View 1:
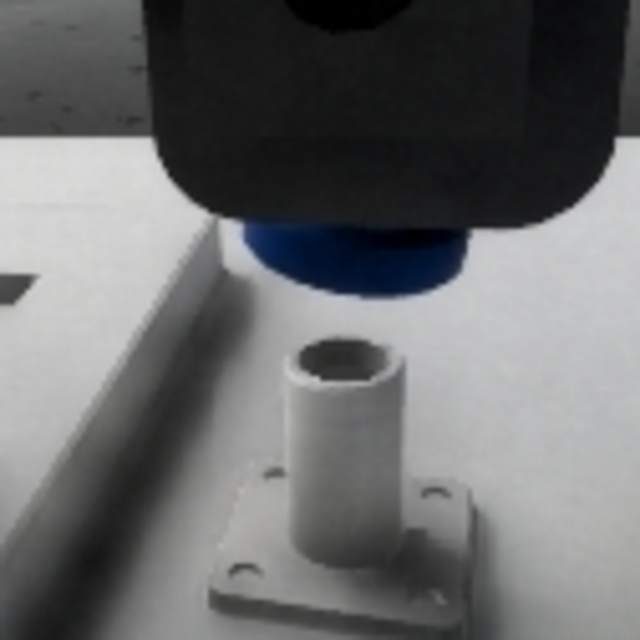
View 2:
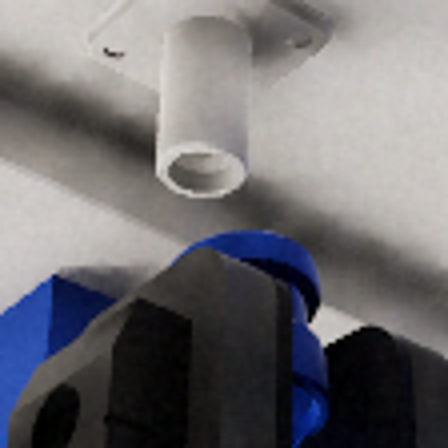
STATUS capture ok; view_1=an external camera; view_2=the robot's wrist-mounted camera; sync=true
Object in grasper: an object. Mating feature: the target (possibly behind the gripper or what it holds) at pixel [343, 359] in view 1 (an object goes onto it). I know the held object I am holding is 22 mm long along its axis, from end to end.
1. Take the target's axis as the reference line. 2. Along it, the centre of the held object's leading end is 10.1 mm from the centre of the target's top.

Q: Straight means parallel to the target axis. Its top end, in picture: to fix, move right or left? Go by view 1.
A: left
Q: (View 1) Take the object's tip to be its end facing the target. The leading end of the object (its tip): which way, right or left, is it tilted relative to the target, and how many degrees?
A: Left, 9°
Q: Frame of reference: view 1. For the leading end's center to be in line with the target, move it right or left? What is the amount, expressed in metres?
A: 0.0005 m left
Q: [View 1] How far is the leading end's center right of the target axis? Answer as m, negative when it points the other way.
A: 0.0005
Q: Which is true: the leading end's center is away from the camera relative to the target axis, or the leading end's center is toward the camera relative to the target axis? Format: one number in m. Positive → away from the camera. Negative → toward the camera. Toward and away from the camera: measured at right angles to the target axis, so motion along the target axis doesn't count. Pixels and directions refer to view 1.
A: -0.0039
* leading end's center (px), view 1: [349, 249]
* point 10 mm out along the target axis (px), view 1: [341, 227]
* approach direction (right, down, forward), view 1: [0.12, 0.91, 0.40]
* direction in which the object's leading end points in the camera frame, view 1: [-0.03, 0.89, 0.46]
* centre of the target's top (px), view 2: [202, 172]
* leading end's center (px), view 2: [240, 278]
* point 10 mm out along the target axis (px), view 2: [199, 267]
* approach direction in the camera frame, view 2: [0.02, -0.88, 0.47]
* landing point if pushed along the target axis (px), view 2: [242, 183]
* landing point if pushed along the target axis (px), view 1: [350, 387]
